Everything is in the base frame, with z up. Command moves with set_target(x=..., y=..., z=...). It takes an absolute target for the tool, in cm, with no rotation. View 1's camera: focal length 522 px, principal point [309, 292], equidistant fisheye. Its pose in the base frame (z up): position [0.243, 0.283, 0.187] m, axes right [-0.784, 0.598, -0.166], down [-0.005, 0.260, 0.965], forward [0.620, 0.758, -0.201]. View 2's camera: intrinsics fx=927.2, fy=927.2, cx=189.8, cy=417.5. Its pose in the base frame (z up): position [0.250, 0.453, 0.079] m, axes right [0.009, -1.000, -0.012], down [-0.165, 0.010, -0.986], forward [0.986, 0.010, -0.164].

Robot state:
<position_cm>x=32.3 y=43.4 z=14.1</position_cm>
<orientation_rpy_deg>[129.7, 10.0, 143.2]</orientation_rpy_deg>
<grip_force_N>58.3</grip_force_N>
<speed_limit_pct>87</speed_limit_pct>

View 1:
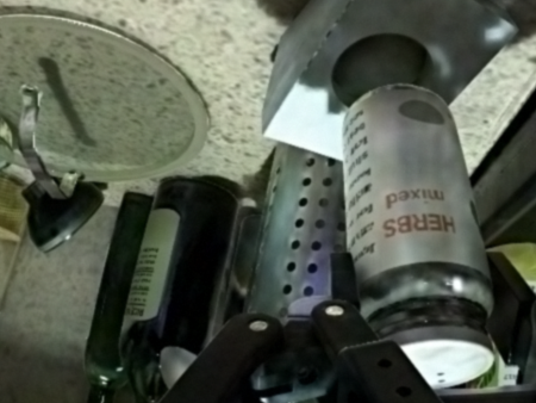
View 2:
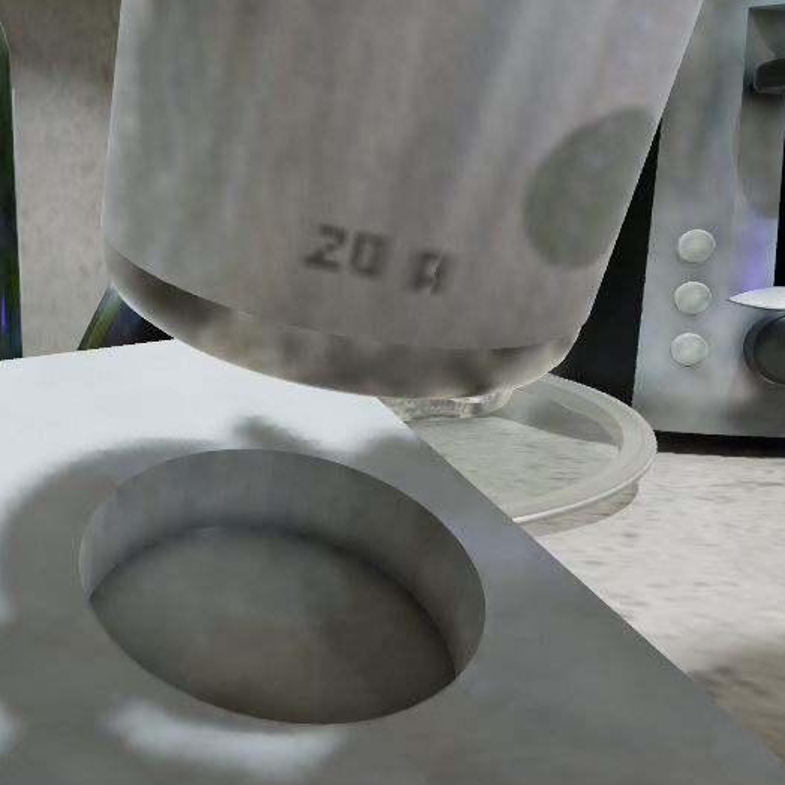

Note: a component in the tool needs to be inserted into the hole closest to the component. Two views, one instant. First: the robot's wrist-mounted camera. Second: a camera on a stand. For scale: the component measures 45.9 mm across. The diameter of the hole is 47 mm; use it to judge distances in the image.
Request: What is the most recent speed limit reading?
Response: 87%
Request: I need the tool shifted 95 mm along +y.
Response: set_target(x=32.3, y=52.9, z=14.1)
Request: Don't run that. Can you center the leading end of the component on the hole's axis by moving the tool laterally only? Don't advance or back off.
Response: set_target(x=32.3, y=43.4, z=14.1)
